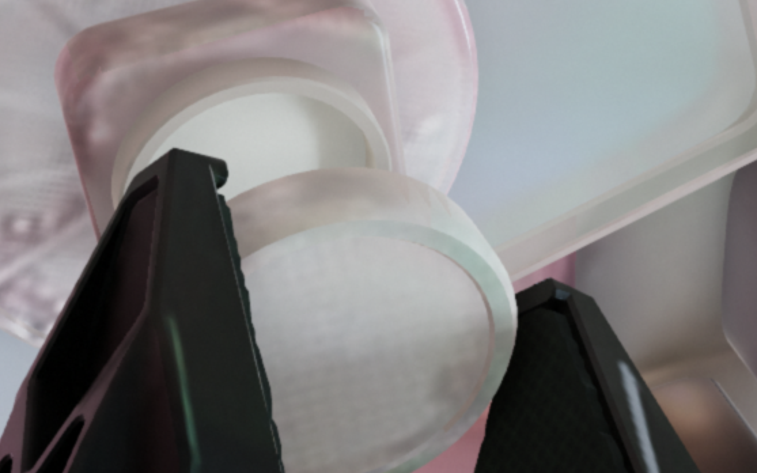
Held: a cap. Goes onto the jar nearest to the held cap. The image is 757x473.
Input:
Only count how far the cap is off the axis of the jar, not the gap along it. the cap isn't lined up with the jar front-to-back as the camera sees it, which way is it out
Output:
forward, toward the camera
